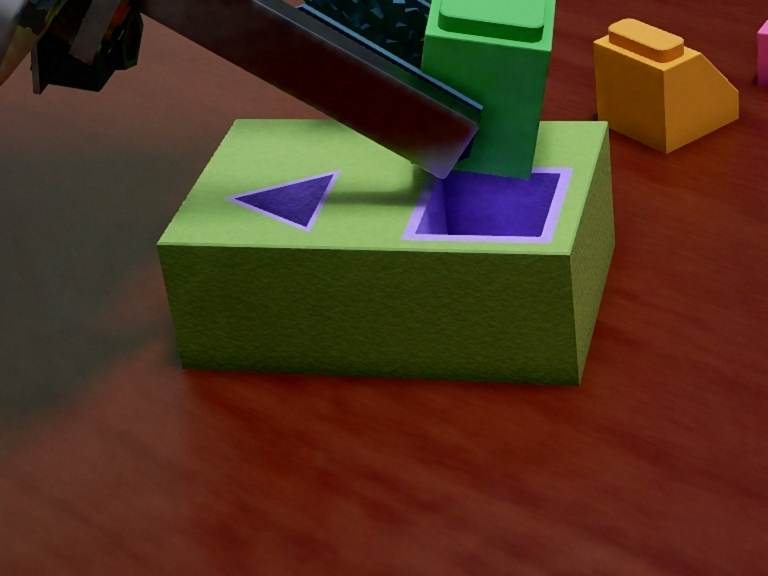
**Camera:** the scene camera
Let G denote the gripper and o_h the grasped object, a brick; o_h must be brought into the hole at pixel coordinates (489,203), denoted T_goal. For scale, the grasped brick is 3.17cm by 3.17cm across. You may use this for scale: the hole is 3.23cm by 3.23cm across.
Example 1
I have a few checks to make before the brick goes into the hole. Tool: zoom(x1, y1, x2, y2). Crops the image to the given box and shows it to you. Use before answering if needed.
zoom(290, 0, 690, 400)
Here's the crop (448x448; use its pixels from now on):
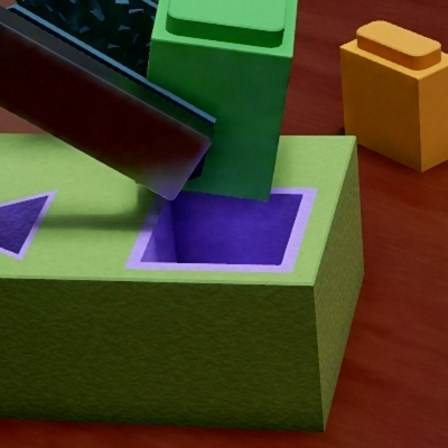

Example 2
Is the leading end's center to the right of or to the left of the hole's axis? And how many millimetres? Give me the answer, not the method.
2.2 mm left

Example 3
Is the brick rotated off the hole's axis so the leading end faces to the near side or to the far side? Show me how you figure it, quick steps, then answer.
If it were straight, the brick would be seen about 62° from end-on
It's seen about 59° from end-on
Its tail end leans 62 - 59 = 3° to the near side, so its leading end points to the far side
Answer: Far side

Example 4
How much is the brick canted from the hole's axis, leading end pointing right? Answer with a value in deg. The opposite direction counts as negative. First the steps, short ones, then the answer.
Leading end at (206, 157)
30 mm back along its center line: (222, 47)
If it were straight, that would be at (195, 43)
The difference has a component of 26.5 px right
At about 4.34 px/mm, that's 26.5 / 4.34 = 6.1 mm
Its tail end leans asin(6.1 / 30) = 12° that way, so its leading end points left
Answer: -12

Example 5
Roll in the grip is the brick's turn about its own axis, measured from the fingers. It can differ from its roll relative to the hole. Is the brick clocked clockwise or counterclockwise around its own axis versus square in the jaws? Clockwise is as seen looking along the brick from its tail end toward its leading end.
Counterclockwise

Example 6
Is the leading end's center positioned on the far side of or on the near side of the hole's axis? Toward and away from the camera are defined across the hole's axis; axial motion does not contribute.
Far side

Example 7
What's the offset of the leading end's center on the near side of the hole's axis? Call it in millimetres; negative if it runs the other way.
-23.9

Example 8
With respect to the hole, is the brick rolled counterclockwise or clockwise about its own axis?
Counterclockwise

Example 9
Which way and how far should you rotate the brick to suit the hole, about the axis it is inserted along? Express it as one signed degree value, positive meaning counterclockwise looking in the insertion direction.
-7°
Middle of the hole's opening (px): (223, 227)
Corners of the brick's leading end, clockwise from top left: (147, 115), (275, 133), (269, 202), (134, 183)
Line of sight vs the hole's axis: 60°
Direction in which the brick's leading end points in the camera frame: [-0.09, 0.80, 0.59]
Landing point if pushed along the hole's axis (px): (208, 179)
